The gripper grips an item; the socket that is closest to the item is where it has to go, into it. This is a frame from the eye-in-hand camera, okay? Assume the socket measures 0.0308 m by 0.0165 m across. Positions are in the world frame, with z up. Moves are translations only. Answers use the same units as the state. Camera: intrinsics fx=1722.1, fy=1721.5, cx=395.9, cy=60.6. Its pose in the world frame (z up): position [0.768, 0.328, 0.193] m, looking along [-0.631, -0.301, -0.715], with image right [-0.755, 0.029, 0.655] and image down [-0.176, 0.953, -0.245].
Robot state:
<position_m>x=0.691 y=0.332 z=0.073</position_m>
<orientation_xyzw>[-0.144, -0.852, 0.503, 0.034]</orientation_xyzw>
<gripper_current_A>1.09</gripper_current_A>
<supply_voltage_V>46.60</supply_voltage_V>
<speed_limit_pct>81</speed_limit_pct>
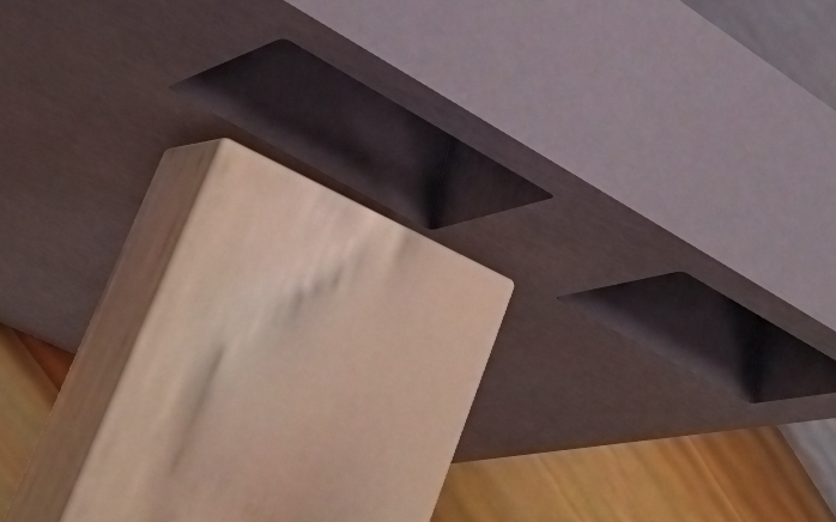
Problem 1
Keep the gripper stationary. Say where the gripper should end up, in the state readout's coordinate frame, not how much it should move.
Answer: x=0.691 y=0.332 z=0.073
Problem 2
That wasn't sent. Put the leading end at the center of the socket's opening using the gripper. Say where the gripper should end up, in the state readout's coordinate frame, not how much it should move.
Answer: x=0.690 y=0.326 z=0.075
